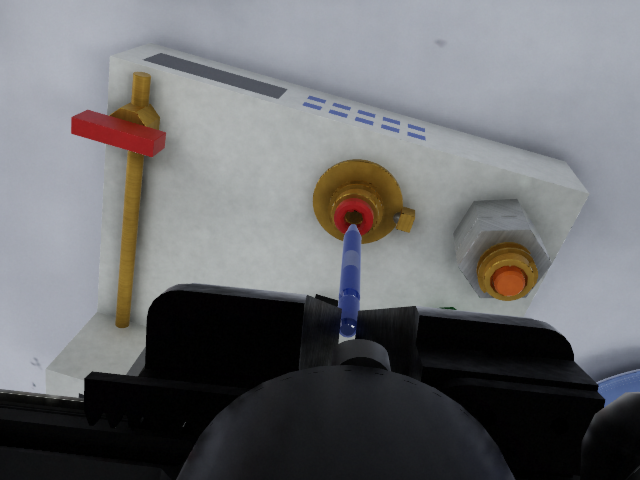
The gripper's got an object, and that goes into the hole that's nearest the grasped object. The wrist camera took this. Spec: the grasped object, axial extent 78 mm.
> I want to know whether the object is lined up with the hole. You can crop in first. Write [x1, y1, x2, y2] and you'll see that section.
[310, 170, 410, 270]
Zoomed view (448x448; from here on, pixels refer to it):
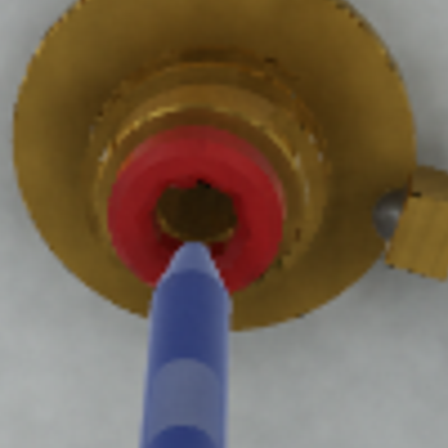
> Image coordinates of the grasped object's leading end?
(193, 256)
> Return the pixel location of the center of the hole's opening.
(193, 225)
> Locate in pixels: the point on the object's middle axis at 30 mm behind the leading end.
(185, 401)
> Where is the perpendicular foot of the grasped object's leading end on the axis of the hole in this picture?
(191, 235)
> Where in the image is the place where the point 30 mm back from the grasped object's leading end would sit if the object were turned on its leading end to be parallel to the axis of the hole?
(160, 401)
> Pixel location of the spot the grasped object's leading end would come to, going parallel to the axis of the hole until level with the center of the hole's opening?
(195, 247)
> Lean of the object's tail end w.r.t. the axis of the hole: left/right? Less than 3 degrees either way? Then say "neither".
right
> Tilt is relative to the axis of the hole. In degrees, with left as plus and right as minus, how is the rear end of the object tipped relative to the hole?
-4°
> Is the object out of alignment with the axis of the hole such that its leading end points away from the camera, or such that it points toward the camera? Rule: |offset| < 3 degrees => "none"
none
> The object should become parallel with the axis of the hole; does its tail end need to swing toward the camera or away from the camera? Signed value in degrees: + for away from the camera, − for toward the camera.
1
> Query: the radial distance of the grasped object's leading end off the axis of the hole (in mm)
2.4 mm
